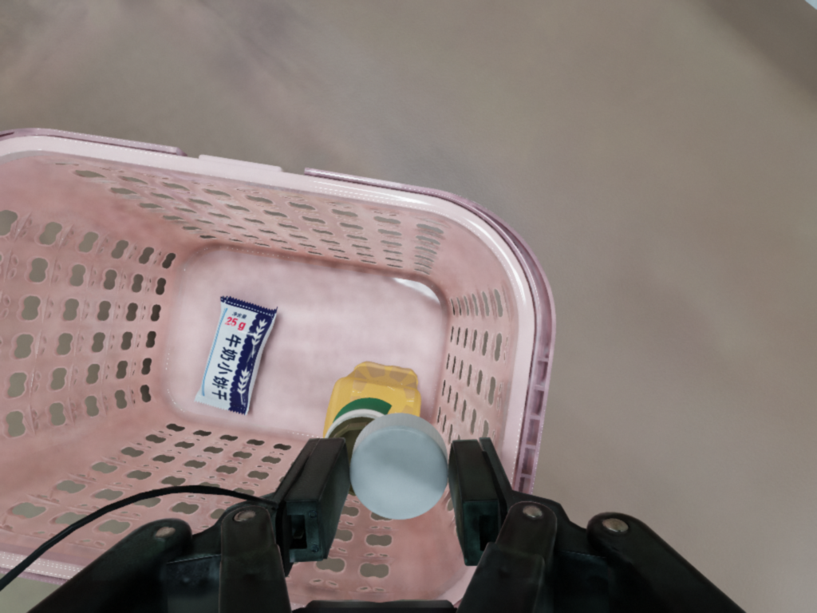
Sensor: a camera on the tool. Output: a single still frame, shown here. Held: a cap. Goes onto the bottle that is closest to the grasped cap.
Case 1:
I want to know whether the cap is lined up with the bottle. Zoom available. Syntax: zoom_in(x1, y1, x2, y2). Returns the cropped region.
zoom_in(290, 260, 570, 540)
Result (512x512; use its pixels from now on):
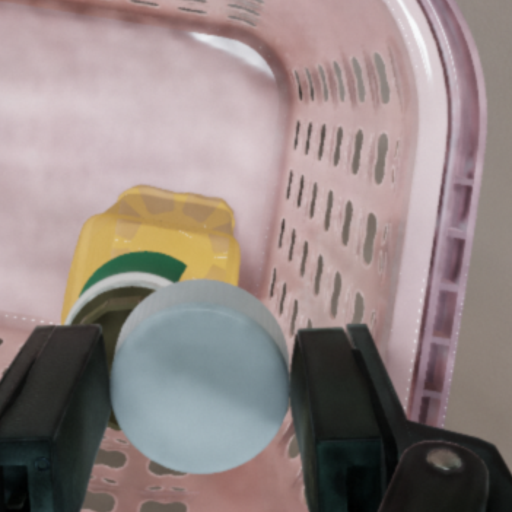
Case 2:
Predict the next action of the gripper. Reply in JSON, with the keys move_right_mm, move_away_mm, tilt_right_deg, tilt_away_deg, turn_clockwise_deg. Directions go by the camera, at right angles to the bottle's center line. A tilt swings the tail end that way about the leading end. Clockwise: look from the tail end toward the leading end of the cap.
{"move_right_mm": -17.0, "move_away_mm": 15.2, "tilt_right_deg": -2, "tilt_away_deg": -8, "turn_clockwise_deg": 0}
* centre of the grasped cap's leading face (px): x=201, y=361
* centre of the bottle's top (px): x=127, y=366
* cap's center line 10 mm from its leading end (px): x=200, y=385
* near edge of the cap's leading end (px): x=222, y=280
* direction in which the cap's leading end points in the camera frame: [0.02, -0.12, 0.99]
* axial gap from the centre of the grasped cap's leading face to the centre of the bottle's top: 2.7 cm
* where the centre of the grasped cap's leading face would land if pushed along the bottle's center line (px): x=205, y=326
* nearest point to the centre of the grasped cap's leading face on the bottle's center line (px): x=112, y=409
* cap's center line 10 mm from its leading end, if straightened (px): x=200, y=378
